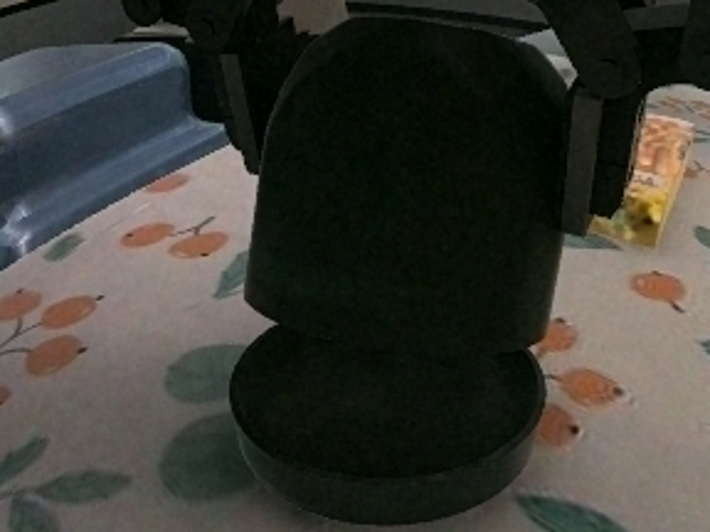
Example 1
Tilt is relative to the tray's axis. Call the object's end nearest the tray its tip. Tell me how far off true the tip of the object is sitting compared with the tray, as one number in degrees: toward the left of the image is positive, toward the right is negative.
6°

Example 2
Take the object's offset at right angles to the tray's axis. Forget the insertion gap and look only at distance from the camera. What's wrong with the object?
Too far from the camera.

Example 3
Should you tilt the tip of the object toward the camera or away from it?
away

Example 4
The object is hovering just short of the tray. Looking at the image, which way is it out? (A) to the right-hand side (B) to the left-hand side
A
